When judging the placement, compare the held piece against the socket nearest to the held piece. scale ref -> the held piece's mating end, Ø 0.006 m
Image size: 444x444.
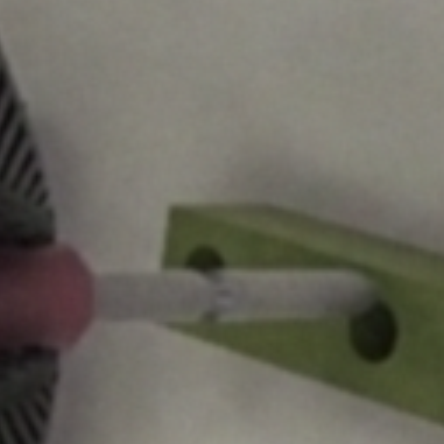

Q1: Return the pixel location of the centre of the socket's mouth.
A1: (373, 331)

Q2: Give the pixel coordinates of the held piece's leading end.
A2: (370, 293)

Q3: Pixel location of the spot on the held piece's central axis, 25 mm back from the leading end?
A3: (243, 295)

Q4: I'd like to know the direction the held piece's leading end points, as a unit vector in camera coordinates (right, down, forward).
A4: [0.49, 0.01, 0.87]

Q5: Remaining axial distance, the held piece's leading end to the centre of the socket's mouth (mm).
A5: 0.5 mm

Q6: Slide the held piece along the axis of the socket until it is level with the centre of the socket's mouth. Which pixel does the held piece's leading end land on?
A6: (372, 293)

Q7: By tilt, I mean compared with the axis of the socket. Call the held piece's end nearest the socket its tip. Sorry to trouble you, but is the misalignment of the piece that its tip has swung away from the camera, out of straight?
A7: Yes

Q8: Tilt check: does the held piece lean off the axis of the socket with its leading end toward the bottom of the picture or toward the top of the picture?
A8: down
